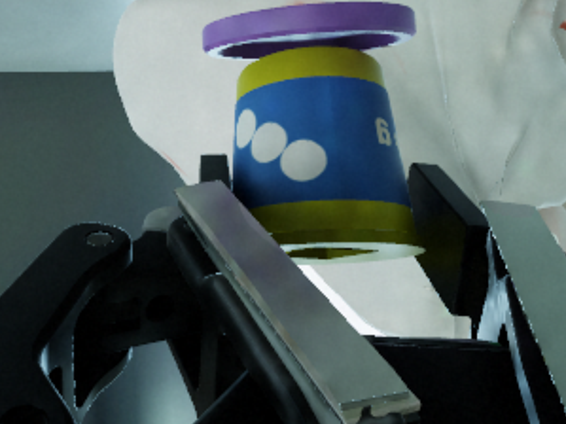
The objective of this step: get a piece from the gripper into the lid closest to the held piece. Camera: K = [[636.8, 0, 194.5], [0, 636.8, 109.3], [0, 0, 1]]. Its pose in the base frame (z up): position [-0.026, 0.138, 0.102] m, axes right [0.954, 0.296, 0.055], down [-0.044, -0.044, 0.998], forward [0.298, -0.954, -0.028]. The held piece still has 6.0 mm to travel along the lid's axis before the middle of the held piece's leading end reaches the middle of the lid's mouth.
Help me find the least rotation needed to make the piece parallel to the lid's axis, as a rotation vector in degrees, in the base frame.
[16, 8, 0]

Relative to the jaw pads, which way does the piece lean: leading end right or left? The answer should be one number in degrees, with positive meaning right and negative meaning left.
-2

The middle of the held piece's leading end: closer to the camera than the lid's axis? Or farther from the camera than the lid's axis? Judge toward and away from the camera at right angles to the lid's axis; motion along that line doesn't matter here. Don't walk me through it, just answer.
farther

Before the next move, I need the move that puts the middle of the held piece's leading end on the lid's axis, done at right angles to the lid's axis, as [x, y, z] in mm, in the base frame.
[-5.9, 11.2, 0.0]

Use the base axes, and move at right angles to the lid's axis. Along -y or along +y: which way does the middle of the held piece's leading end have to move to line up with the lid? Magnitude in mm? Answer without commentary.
11.2 mm +y

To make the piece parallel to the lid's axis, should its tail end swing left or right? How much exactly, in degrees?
1° left

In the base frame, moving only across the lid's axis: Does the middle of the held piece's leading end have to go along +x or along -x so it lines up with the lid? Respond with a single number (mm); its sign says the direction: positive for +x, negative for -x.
-5.9

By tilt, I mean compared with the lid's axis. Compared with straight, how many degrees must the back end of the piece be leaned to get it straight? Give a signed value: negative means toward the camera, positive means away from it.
+18°

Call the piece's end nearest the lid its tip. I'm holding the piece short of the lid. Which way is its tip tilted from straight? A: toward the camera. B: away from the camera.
B

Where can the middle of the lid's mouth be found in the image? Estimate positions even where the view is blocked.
(306, 47)

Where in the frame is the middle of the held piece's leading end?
(308, 75)

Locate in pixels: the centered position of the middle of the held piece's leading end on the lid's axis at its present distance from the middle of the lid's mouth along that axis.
(307, 71)

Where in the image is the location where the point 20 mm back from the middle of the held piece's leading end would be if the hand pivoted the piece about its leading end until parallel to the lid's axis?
(312, 150)

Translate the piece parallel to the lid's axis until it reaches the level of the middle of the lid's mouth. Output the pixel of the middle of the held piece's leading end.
(306, 52)
